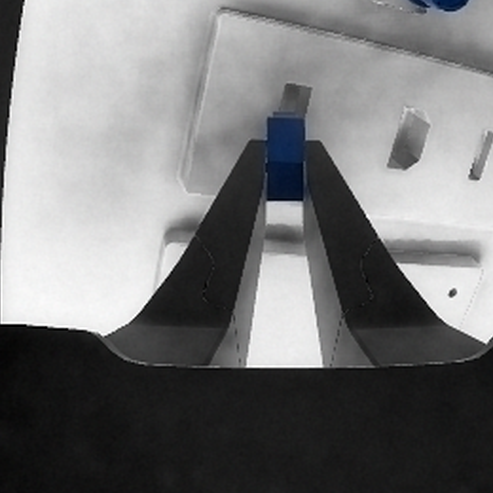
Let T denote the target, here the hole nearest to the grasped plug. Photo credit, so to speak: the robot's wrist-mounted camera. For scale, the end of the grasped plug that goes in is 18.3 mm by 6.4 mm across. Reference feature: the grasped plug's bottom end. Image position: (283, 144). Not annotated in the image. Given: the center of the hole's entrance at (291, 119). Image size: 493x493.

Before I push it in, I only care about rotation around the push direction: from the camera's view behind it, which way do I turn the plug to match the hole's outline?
Clockwise

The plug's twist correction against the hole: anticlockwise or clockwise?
The twist correction is clockwise.

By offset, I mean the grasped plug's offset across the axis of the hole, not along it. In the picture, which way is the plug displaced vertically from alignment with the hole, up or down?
Down

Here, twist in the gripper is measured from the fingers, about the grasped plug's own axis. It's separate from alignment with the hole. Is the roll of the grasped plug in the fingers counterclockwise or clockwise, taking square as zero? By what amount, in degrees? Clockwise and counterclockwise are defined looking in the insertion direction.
1° clockwise

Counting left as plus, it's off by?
2.4 mm

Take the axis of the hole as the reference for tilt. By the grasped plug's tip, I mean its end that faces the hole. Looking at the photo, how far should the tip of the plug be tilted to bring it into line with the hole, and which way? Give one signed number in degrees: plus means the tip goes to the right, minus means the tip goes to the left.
-13°

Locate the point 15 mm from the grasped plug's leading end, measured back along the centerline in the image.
(284, 164)

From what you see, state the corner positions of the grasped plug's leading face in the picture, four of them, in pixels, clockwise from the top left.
(272, 111), (297, 112), (294, 176), (271, 175)

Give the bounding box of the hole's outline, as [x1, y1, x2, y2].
[269, 82, 313, 155]

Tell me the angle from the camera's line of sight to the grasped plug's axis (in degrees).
19

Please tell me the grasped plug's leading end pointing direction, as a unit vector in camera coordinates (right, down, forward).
[-0.02, -0.32, 0.95]

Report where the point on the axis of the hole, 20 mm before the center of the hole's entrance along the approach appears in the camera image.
(312, 144)

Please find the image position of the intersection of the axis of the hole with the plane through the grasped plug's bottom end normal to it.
(292, 121)

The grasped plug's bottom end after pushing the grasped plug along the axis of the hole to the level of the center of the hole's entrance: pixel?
(282, 142)
